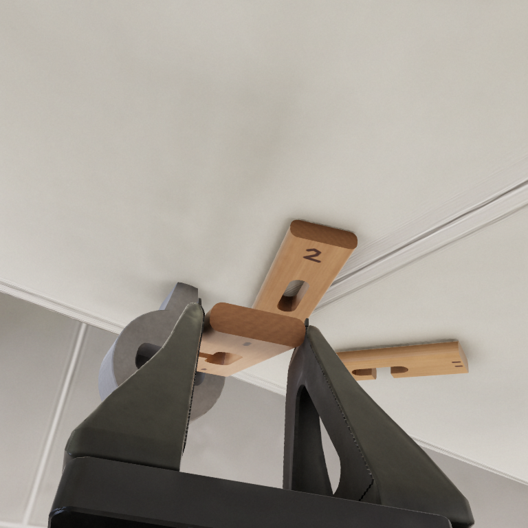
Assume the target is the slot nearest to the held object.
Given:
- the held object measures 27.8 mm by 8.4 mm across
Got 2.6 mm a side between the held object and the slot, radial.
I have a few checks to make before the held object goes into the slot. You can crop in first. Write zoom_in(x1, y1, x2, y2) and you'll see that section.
zoom_in(100, 160, 360, 420)
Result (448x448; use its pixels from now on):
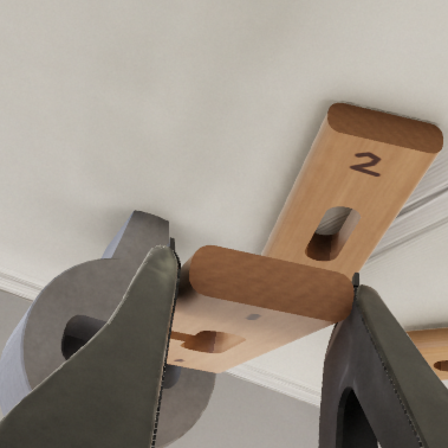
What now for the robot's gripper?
Tilt the held object's back end 9° right and 13° toward the top of the picture, pivoting on its leading end. Turn it 3° clockwise, as seen from its back end. Shift the held object 7.3 mm left and 4.8 mm toward the top of the picture. Then push it straight in.
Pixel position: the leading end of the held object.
(176, 347)
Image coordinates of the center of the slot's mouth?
(123, 351)
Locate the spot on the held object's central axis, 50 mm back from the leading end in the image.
(219, 319)
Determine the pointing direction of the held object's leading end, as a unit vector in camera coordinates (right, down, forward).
[-0.27, 0.27, 0.93]
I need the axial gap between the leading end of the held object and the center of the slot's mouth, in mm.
21.4 mm
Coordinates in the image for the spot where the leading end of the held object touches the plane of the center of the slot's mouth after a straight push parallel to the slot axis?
(148, 373)
